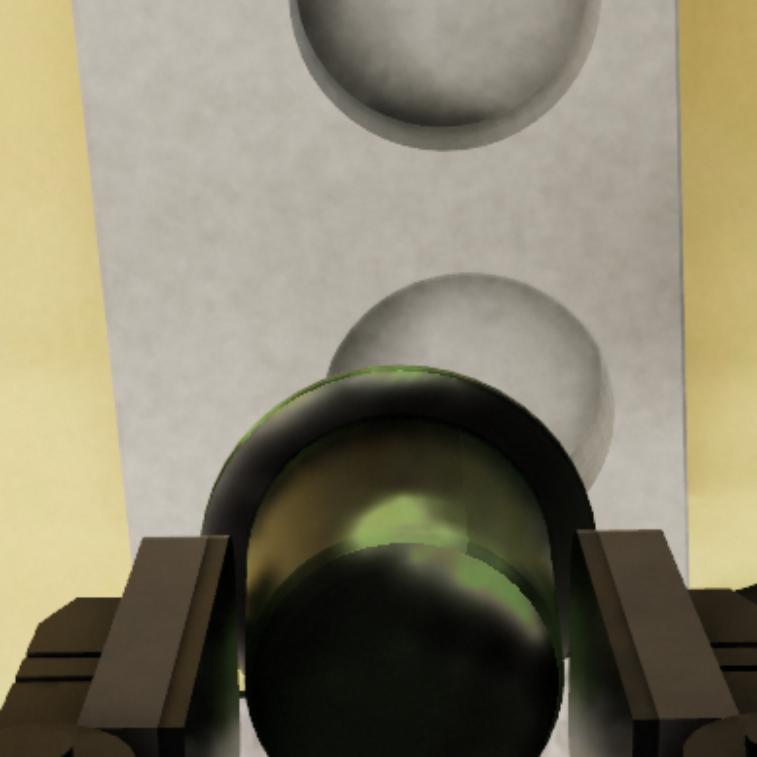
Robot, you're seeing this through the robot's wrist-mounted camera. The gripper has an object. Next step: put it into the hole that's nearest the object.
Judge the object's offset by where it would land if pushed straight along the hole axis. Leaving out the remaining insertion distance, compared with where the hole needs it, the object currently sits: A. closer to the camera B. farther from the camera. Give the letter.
A
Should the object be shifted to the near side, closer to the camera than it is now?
No
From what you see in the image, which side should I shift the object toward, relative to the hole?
The right
